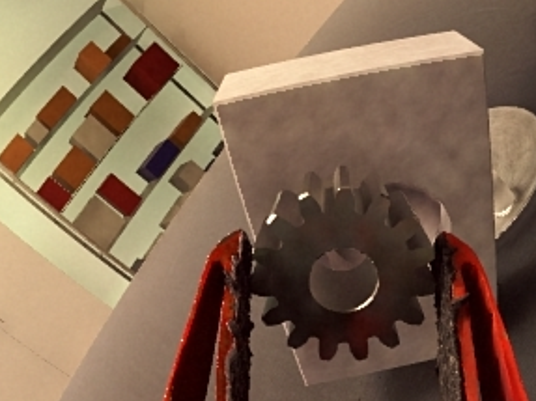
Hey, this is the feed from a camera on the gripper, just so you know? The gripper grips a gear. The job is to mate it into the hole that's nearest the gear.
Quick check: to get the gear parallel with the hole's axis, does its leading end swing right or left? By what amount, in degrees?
0°
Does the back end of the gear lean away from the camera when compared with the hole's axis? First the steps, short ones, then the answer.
If it were straight, the gear would be seen about 33° from end-on
It's seen about 19° from end-on
Its back end leans 33 - 19 = 14° toward the camera, so its leading end points away from the camera
So: no
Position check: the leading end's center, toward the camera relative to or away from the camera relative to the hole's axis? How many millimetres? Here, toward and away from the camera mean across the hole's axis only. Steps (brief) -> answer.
Leading end at (341, 244), hole at (389, 240)
Gap along the axis ≈ 38.2 mm
Pushed straight in, it lands at (331, 180)
Its miss has a component of 71.7 px toward the camera
Scale that way ≈ 2.54 px/mm
Offset = 71.7 / 2.54 = 28.2 mm
So: 28.2 mm toward
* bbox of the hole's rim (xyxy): [325, 183, 450, 291]
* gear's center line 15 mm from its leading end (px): (342, 264)
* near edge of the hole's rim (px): (377, 184)
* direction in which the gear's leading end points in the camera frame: [-0.11, -0.26, 0.96]
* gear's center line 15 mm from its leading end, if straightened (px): (346, 277)
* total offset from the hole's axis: 31.6 mm
